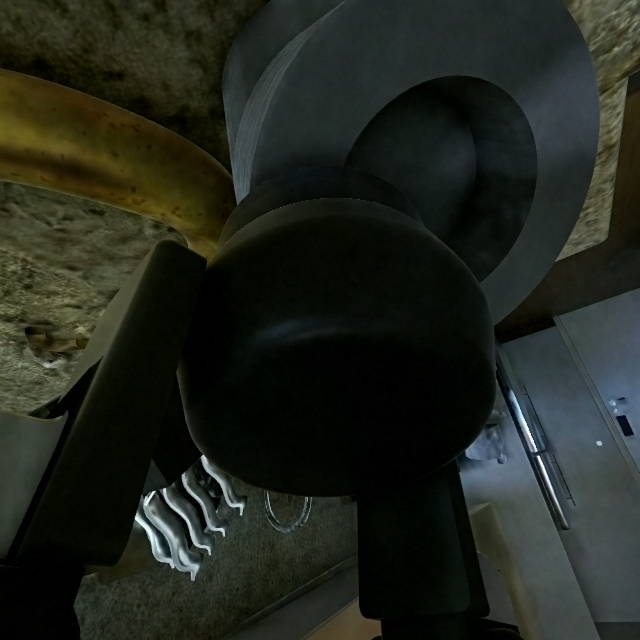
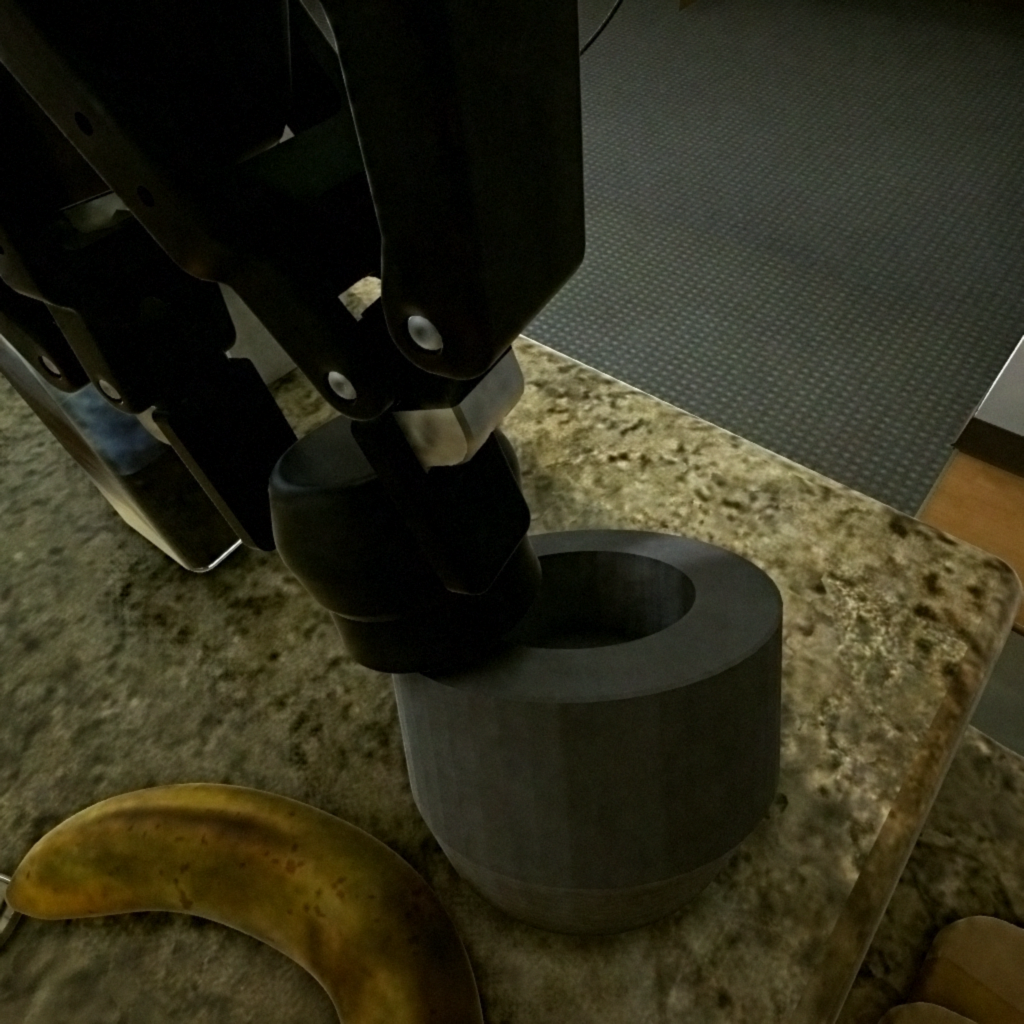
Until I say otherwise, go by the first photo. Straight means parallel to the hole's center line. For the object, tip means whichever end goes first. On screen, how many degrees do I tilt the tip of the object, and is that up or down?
12°, down
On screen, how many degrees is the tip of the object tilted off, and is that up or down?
12°, up
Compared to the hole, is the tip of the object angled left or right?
Right.
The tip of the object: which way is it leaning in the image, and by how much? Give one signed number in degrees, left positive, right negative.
-12°
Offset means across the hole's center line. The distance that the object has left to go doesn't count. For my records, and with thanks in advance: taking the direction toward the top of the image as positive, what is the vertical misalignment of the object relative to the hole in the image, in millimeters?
-10.1 mm
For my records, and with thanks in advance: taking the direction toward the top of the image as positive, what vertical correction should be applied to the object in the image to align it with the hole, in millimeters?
+10.1 mm
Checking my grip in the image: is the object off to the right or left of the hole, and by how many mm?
Left, 32.8 mm
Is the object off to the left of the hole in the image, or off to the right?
It's off to the left.
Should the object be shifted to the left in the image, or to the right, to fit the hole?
It should be shifted to the right.
